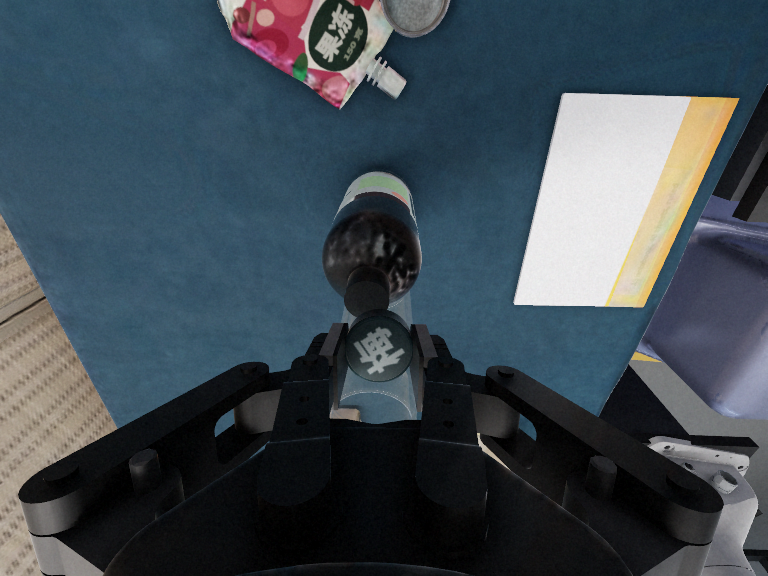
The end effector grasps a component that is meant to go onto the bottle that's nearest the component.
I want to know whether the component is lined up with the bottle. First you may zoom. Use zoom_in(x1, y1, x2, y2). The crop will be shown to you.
zoom_in(320, 260, 460, 400)
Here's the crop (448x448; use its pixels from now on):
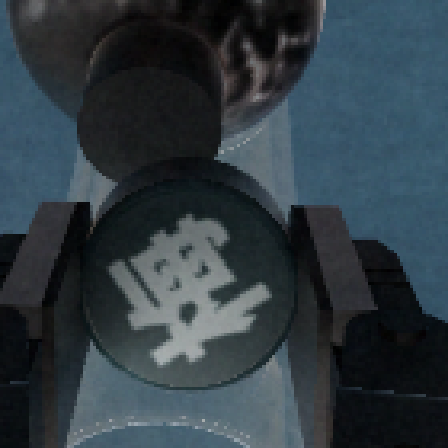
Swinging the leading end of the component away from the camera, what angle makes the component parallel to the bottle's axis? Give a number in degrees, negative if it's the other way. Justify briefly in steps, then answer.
If it were straight, the component would be seen about 39° from end-on
It's seen about 18° from end-on
Its tail end leans 39 - 18 = 21° toward the camera, so its leading end points away from the camera
Answer: -21
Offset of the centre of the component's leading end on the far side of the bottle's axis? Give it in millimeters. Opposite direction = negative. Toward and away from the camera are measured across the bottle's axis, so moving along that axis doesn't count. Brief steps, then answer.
Leading end at (189, 256), bottle at (149, 131)
Gap along the axis ≈ 27.5 mm
Pushed straight on, it lands at (194, 151)
Its miss has a component of 16.5 px away from the camera
Scale that way ≈ 5.08 px/mm
Offset = 16.5 / 5.08 = 3.2 mm
Answer: 3.2
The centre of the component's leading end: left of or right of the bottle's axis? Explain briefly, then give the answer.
Leading end at (189, 256), bottle at (149, 131)
Gap along the axis ≈ 27.5 mm
Pushed straight on, it lands at (194, 151)
Its miss has a component of 47.0 px right
Scale that way ≈ 6.04 px/mm
Offset = 47.0 / 6.04 = 7.8 mm
Answer: right
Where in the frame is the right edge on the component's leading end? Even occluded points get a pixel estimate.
(291, 264)
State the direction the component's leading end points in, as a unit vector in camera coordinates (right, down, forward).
[0.00, -0.16, 0.99]
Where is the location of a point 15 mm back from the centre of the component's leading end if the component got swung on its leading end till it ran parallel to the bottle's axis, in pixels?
(186, 327)
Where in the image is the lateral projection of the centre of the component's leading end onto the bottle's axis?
(137, 233)
